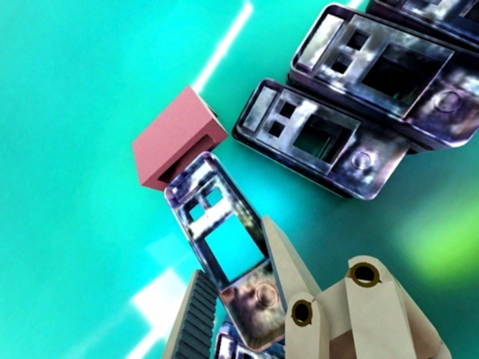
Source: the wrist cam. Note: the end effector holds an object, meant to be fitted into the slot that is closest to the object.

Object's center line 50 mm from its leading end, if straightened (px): (208, 220)
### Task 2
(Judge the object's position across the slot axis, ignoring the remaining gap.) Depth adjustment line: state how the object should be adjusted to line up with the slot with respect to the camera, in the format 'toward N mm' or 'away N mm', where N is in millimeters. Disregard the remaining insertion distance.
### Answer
toward 11 mm
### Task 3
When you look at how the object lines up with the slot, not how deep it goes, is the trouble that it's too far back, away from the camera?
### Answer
Yes
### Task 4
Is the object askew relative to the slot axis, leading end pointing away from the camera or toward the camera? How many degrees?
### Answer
Toward, 10°
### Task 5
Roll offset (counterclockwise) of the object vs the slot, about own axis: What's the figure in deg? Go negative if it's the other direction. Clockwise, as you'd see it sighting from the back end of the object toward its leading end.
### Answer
0
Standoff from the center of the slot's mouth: 2 mm
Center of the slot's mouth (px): (186, 160)
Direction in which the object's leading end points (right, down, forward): [-0.57, -0.75, 0.32]
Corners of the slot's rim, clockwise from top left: (156, 179), (206, 133), (216, 141), (169, 184)
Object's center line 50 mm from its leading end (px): (218, 219)
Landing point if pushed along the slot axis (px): (187, 170)
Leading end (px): (187, 171)
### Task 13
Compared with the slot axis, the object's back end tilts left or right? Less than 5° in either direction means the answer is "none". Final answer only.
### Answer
Right
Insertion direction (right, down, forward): [-0.46, -0.73, 0.51]
